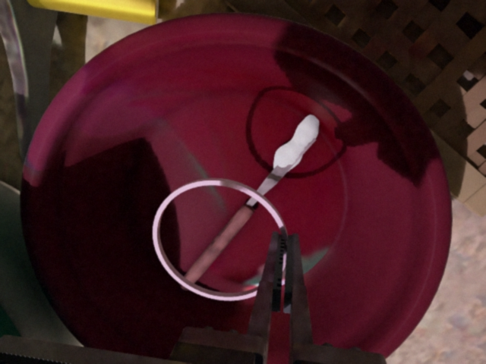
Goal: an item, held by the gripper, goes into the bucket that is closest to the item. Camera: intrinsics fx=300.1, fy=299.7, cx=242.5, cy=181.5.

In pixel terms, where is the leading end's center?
(219, 241)
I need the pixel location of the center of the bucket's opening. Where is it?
(220, 247)
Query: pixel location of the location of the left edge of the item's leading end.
(156, 218)
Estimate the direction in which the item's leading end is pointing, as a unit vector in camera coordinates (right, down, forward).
[0.16, -0.36, 0.92]
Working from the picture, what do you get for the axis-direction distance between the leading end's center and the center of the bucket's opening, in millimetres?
28.7
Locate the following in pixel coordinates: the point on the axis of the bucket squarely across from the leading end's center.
(212, 269)
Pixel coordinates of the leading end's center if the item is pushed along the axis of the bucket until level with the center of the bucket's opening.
(226, 222)
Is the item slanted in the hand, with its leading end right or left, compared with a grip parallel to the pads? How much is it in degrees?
Unclear from this view: probably between 8.0° left and 30.0° right. I'd look again from closer, or from another side.
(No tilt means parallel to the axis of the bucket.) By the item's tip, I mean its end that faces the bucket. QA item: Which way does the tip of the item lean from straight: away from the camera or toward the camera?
The tip leans 5.0° toward the camera.
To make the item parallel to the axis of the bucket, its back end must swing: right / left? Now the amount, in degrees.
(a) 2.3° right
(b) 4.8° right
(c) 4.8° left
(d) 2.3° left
a
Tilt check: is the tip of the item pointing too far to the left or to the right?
right
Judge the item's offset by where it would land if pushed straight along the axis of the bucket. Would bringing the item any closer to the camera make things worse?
Yes
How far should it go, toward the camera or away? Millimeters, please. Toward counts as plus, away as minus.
-20.9 mm
